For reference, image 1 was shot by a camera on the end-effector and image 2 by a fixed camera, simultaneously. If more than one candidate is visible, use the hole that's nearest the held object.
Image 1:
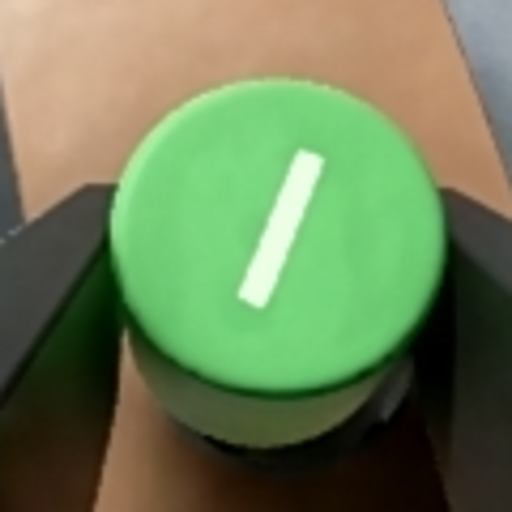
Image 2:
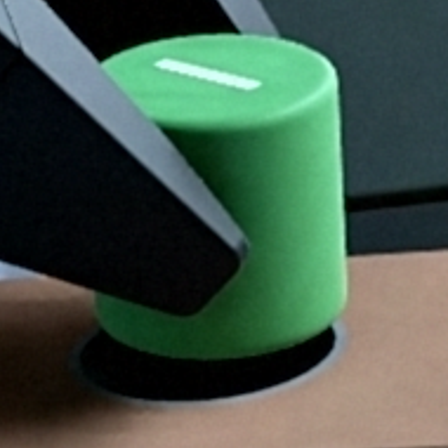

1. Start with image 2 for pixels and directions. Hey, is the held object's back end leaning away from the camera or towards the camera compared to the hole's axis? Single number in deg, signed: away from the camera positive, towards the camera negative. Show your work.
If it were straight, the held object would be seen about 67° from end-on
It's seen about 66° from end-on
Its back end leans 67 - 66 = 1° towards the camera, so its bottom points away from the camera
Answer: -1

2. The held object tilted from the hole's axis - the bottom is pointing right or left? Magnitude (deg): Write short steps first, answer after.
Bottom at (221,311)
20 mm back along its center line: (211,146)
If it were straight, that would be at (203,145)
The difference has a component of 7.6 px right
At about 9.03 px/mm, that's 7.6 / 9.03 = 0.8 mm
Its back end leans asin(0.8 / 20) = 2° that way, so its bottom points left
Answer: 2 degrees left

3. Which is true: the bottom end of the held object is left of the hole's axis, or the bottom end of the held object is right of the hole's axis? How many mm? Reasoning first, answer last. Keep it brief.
Bottom at (221,311), hole at (207,348)
Gap along the axis ≈ 3.3 mm
Pushed straight in, it lands at (224,338)
Its miss has a component of 17.7 px right
Scale that way ≈ 8.86 px/mm
Offset = 17.7 / 8.86 = 2.0 mm
Answer: 2.0 mm right
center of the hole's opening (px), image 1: (285,331)
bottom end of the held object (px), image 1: (260,316)
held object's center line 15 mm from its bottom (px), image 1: (270,274)
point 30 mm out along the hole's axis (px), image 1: (313,259)
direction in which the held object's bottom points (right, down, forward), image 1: [0.01, 0.48, 0.88]
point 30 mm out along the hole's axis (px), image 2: (180,98)
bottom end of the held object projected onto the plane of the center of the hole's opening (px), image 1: (258,322)
